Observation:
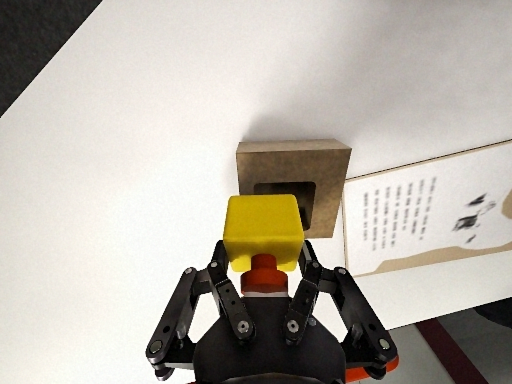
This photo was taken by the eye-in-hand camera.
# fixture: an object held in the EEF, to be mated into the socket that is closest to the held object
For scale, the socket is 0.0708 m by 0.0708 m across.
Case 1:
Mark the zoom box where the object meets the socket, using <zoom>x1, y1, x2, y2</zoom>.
<zoom>180, 190, 350, 360</zoom>
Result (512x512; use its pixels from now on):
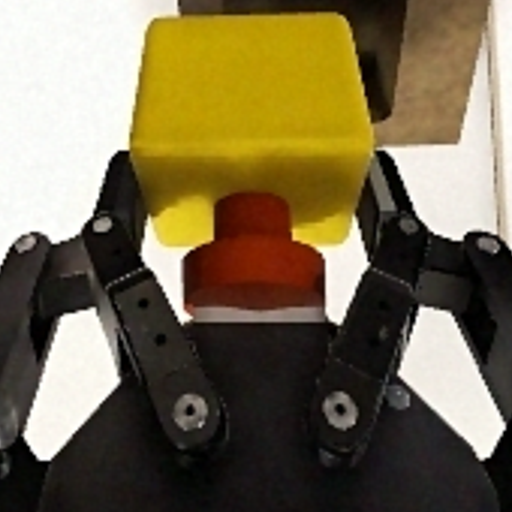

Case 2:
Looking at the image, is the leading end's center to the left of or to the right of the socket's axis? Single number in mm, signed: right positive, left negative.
-25.7

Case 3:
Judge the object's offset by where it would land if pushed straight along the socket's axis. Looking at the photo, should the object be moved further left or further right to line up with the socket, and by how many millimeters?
Further right, 25.7 mm

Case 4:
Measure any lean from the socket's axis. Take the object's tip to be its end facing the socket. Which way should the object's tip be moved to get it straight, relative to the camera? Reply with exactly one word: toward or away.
away

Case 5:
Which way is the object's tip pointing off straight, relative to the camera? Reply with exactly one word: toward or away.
toward

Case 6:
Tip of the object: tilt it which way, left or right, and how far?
3° to the left

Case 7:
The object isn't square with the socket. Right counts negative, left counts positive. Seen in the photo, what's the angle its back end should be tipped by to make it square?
-3°

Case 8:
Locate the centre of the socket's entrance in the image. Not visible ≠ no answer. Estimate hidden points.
(311, 56)

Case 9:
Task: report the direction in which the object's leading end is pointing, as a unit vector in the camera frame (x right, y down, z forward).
[0.00, -0.70, 0.71]

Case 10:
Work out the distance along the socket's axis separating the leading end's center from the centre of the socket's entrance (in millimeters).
9.2 mm

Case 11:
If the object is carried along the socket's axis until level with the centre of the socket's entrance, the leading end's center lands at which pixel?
(247, 57)

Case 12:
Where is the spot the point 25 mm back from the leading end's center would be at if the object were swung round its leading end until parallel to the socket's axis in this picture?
(250, 113)
